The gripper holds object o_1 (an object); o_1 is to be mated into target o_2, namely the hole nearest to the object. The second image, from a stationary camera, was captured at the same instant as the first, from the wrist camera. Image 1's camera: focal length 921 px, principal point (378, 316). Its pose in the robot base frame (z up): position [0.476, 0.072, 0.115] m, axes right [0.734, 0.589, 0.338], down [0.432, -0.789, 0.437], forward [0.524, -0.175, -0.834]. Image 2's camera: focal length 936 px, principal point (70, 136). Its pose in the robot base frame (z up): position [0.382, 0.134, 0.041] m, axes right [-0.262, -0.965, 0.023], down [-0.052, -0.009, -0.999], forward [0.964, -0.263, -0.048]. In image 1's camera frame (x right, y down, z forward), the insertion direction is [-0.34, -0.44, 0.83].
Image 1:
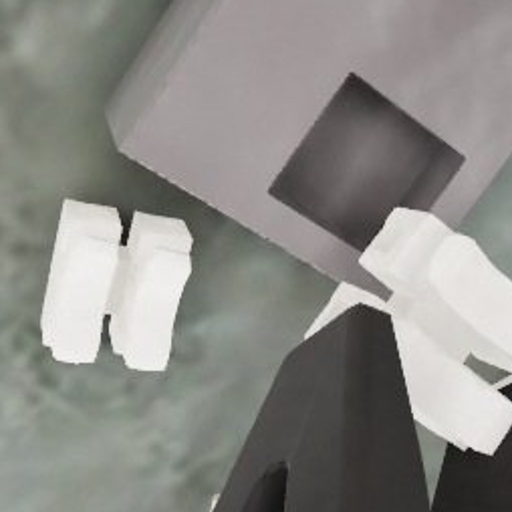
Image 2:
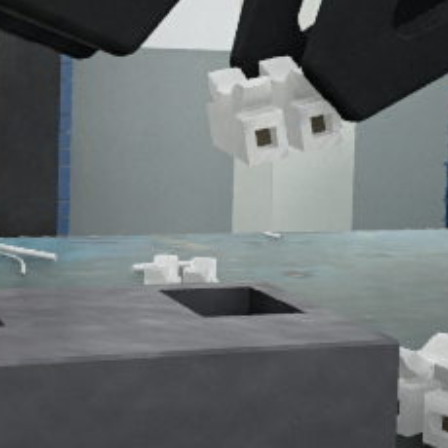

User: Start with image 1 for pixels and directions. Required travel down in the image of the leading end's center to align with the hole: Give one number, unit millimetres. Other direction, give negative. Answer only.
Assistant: -7

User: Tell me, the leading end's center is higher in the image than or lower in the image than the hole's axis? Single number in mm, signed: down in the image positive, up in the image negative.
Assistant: +7

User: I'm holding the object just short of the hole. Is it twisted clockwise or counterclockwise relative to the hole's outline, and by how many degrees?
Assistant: Clockwise, 6 degrees.

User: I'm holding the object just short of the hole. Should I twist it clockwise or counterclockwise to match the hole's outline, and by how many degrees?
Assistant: Counterclockwise, 6 degrees.

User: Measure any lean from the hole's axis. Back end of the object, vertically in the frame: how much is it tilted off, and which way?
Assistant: 15°, up

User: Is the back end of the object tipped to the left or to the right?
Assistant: right

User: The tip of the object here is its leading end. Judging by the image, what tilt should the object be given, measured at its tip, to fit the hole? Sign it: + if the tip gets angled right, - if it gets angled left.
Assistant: 5°

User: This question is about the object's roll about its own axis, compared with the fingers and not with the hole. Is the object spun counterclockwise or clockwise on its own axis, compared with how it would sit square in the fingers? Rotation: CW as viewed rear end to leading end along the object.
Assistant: Clockwise

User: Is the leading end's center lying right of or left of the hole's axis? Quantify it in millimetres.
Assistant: Left, 5 mm

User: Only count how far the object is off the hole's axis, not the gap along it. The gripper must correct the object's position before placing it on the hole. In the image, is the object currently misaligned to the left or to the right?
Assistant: To the left

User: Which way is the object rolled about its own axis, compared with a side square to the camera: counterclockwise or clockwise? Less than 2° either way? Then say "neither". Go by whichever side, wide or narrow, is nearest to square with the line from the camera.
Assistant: Clockwise
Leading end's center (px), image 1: (412, 321)
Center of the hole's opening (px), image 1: (369, 175)
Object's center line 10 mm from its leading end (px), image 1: (456, 340)
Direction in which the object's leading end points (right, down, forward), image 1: [-0.41, -0.18, 0.89]
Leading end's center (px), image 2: (275, 145)
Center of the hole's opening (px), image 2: (228, 300)
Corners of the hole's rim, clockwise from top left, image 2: (156, 289), (250, 286), (307, 312), (202, 317)
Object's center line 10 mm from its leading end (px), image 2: (267, 90)
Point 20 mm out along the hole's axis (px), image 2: (232, 186)
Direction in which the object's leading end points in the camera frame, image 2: [0.20, 0.96, 0.20]
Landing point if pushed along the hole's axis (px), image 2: (270, 297)
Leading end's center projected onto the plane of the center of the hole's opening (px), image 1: (337, 231)

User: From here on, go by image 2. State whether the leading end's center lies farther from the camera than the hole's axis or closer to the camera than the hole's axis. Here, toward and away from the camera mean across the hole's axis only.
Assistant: Farther

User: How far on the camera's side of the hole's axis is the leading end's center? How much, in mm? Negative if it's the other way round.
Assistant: -5
